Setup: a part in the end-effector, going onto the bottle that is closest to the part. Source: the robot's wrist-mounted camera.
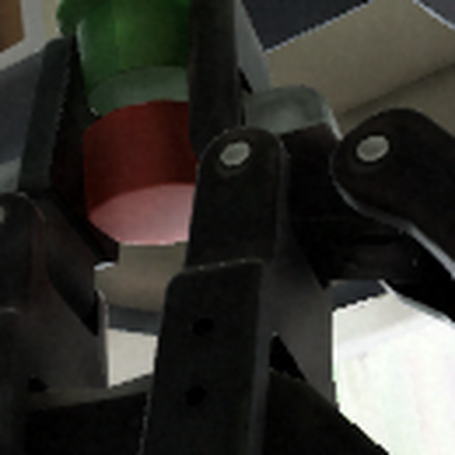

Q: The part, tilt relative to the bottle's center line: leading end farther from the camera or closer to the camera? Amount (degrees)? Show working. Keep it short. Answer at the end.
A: Leading end at [155, 135]
10 mm back along its center line: [162, 190]
If it were straight, that would be at [163, 192]
The difference has a component of 1.9 px closer to the camera
At about 2.21 px/mm, that's 1.9 / 2.21 = 0.9 mm
Its back end leans asin(0.9 / 10) = 5° that way, so its leading end points farther from the camera
Answer: 5 degrees farther
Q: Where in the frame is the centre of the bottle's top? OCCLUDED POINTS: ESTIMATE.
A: [148, 95]
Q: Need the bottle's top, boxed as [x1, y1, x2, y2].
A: [86, 65, 211, 121]
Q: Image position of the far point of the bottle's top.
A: [151, 120]
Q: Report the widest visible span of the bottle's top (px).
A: 125
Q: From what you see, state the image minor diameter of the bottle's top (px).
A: 54
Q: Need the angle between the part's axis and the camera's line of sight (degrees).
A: 62
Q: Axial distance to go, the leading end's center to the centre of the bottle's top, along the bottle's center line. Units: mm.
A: 7.0 mm
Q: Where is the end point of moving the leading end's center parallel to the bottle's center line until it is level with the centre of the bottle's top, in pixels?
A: [150, 96]
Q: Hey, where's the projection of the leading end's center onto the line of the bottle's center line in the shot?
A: [153, 133]
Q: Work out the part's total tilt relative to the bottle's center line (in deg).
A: 5
